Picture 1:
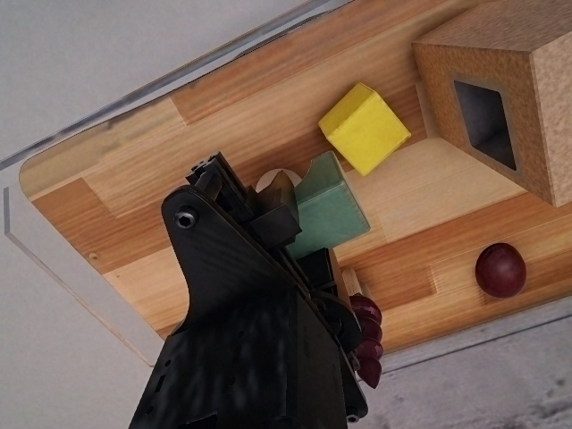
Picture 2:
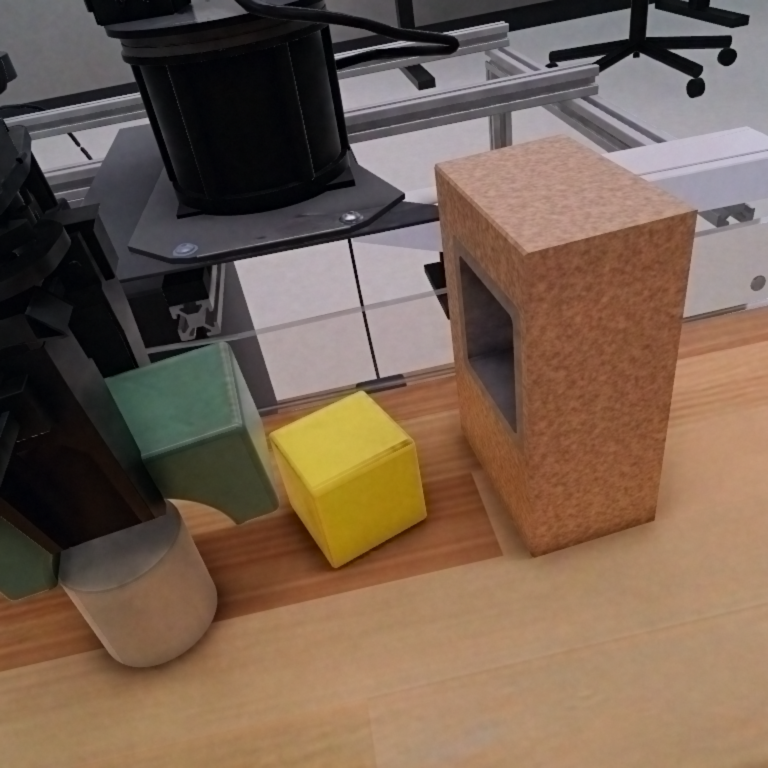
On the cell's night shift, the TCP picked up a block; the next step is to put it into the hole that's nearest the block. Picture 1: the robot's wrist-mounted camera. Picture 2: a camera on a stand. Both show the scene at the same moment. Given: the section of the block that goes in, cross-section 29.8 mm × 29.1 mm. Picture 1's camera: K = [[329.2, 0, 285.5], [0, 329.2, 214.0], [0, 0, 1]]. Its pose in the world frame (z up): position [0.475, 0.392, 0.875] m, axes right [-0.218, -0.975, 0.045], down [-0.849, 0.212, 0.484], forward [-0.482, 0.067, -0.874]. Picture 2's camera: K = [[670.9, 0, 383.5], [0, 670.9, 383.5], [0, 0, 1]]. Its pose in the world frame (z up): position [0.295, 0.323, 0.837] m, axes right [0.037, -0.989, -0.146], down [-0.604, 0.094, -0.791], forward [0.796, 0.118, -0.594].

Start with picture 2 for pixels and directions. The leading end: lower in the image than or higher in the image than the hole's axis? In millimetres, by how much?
lower, 3.9 mm

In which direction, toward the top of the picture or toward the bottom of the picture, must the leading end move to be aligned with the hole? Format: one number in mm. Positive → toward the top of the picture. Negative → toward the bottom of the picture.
3.9

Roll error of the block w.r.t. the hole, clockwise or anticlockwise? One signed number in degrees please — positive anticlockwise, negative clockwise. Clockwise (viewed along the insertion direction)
-6

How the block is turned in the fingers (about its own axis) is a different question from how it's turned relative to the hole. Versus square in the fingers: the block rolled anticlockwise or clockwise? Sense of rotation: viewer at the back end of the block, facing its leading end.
clockwise

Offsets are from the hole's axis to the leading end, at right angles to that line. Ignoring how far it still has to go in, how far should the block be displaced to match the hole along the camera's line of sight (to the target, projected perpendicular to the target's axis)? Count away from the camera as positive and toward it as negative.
-0.9 mm

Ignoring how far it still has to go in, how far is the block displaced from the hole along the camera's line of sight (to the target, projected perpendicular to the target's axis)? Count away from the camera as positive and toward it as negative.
+0.9 mm

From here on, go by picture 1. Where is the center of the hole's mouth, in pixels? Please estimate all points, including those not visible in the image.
(483, 123)

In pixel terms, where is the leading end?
(351, 188)

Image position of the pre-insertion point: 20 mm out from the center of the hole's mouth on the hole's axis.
(434, 148)

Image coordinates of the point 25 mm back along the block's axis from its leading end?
(301, 213)

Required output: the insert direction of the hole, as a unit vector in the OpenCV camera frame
[0.87, -0.44, -0.20]

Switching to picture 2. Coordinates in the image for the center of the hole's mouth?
(487, 343)

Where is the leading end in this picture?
(255, 423)

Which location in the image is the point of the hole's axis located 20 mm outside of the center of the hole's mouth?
(405, 365)

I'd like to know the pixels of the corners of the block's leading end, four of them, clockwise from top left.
(227, 336), (263, 422), (283, 511), (244, 425)

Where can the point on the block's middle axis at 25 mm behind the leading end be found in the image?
(146, 459)

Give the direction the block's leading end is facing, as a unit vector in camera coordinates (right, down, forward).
[0.95, -0.31, 0.10]

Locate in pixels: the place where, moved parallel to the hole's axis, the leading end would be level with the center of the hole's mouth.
(490, 359)

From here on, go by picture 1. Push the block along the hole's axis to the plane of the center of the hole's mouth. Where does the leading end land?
(479, 124)
